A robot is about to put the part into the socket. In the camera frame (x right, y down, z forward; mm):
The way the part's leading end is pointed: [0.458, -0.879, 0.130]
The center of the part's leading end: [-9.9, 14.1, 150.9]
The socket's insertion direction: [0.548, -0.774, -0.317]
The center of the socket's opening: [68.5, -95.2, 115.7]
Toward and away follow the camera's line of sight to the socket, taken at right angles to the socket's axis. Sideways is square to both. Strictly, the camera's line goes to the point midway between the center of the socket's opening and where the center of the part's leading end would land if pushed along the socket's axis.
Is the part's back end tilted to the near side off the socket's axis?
Yes
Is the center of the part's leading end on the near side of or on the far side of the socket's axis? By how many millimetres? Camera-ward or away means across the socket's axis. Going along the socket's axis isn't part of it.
Near side, 9.3 mm
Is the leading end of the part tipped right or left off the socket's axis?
Left
